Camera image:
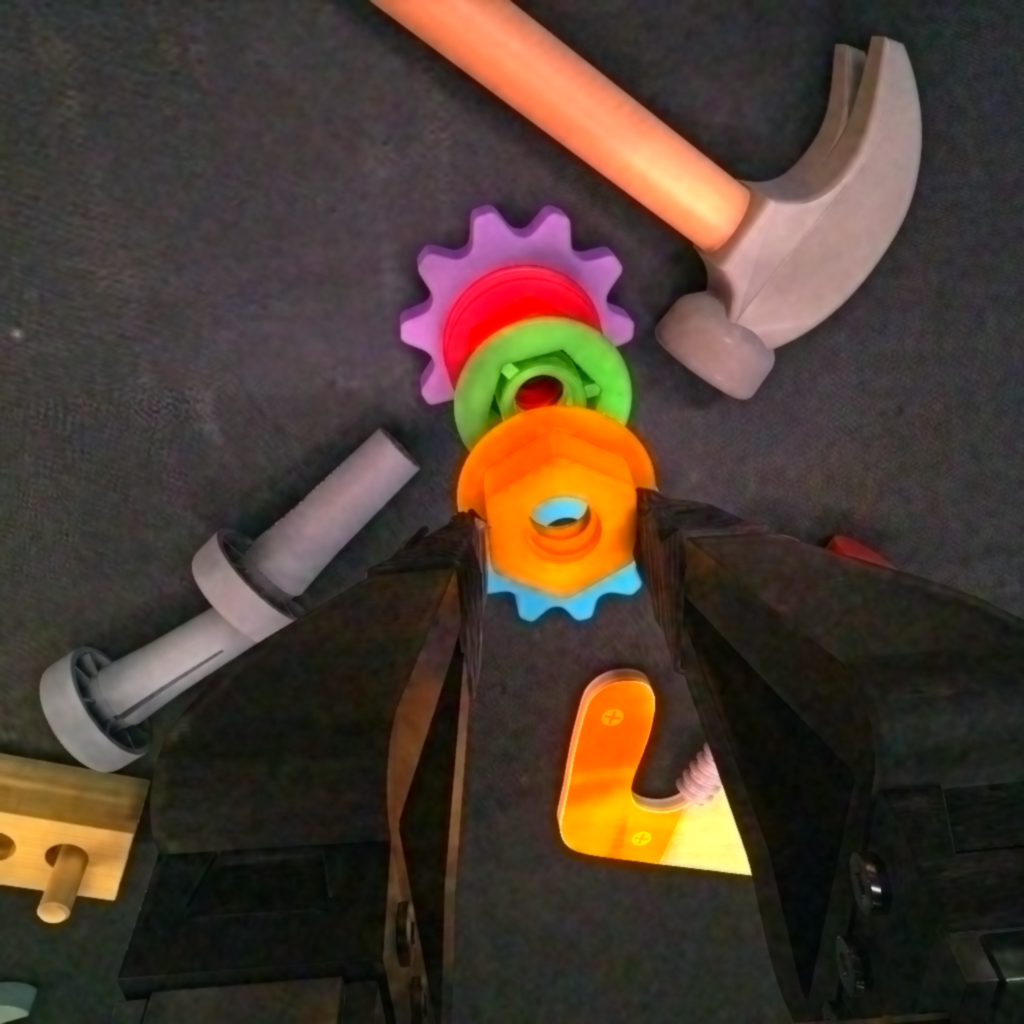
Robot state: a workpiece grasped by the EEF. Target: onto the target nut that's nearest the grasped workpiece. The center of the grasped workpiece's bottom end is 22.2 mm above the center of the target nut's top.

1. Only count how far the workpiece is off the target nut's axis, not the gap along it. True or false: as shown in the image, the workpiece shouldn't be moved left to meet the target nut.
True
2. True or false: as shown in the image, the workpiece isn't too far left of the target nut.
False
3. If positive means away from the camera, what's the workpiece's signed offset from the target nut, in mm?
+6.3 mm
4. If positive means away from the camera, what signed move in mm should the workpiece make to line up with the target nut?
-6.3 mm
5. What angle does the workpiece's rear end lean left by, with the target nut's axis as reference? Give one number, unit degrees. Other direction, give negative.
+4
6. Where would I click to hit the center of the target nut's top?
(544, 406)
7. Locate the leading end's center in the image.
(556, 494)
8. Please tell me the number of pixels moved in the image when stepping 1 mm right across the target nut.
5.2
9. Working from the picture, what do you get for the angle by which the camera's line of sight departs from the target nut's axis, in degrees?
25°
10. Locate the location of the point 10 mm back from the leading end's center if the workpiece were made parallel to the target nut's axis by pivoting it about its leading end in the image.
(565, 523)
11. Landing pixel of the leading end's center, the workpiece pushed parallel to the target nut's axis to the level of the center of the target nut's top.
(538, 440)
